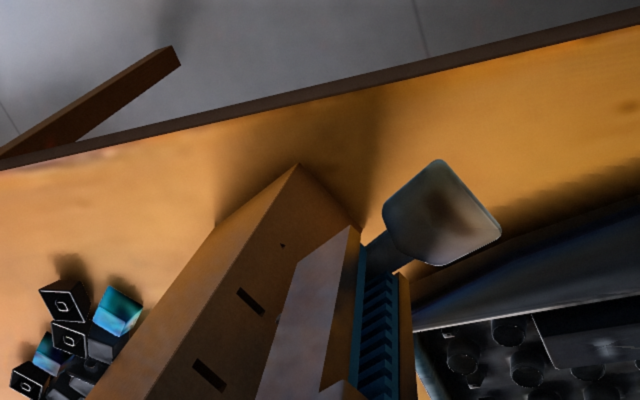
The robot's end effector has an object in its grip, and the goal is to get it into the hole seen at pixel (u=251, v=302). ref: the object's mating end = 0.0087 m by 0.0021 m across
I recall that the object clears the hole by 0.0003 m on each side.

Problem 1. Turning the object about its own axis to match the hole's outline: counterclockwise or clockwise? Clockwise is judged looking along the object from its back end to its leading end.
clockwise

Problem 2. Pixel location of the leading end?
(282, 326)

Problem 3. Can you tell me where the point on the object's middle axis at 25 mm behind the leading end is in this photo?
(353, 278)

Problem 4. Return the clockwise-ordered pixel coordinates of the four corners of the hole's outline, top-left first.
(240, 286), (265, 310), (261, 318), (236, 293)

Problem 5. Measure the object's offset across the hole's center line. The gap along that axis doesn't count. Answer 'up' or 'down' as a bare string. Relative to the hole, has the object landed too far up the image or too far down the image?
down

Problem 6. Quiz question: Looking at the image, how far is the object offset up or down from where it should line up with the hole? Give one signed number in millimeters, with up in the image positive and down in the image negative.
-9 mm

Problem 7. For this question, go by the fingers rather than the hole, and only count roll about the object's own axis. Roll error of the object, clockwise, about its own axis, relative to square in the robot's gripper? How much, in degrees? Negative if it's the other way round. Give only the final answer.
1

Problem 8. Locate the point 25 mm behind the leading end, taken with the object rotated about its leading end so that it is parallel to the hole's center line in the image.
(353, 286)

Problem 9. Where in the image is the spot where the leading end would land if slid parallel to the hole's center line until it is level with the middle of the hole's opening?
(272, 331)

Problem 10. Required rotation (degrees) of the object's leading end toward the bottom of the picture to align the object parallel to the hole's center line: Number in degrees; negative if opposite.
-3

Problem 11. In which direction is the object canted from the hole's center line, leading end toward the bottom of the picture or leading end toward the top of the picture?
down

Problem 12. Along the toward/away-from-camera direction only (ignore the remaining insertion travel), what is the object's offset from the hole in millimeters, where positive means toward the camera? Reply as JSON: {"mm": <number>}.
{"mm": -1}

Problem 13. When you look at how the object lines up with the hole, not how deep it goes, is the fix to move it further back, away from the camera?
No

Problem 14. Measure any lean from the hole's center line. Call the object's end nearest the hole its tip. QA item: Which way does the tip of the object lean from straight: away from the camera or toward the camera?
The tip leans 5° toward the camera.

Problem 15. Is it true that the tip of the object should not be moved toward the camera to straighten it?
Yes

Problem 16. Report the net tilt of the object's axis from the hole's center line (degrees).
6 degrees
